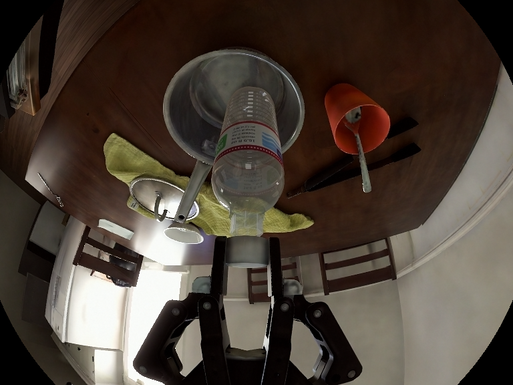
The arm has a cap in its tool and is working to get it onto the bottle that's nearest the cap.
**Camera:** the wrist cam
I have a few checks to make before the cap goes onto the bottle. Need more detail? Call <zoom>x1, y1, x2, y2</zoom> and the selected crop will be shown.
<zoom>200, 190, 300, 290</zoom>
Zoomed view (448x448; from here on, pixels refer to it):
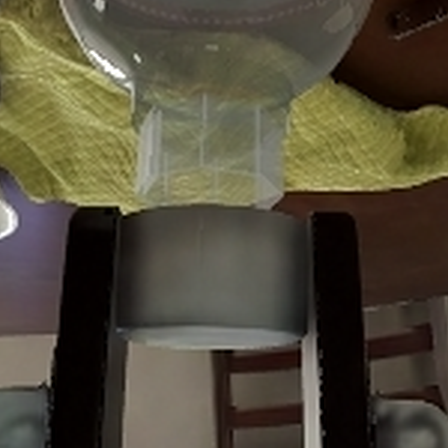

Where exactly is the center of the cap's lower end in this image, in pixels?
x=209, y=230

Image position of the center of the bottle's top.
x=208, y=196

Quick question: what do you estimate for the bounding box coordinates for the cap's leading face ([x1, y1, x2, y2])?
[111, 203, 308, 253]

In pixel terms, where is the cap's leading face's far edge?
x=209, y=253

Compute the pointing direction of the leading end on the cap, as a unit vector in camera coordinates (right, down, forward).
[0.00, -0.87, 0.49]

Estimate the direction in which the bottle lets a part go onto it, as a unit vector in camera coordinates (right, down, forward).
[0.00, -0.81, 0.58]

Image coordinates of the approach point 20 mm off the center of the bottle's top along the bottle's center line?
x=206, y=312

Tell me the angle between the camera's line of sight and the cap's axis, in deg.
75.4

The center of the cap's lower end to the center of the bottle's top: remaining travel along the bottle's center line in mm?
9.6 mm

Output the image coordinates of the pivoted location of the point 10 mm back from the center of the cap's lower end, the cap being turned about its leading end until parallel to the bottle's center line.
x=208, y=293

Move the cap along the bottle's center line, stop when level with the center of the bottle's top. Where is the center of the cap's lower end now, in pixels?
x=211, y=173

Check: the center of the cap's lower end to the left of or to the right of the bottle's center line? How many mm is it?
0.3 mm right

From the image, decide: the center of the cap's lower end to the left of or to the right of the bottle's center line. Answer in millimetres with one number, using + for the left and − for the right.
-0.3

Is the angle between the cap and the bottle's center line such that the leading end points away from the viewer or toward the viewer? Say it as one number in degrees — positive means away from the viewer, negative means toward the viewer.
-6.3

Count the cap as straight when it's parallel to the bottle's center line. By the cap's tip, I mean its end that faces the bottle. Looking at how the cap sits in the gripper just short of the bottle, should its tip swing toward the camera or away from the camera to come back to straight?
Its tip should swing 6.3° away from the camera.

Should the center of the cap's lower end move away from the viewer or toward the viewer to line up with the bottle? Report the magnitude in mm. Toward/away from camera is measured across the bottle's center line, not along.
9.0 mm away

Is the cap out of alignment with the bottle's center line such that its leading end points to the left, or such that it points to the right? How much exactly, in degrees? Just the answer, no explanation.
0.5° left
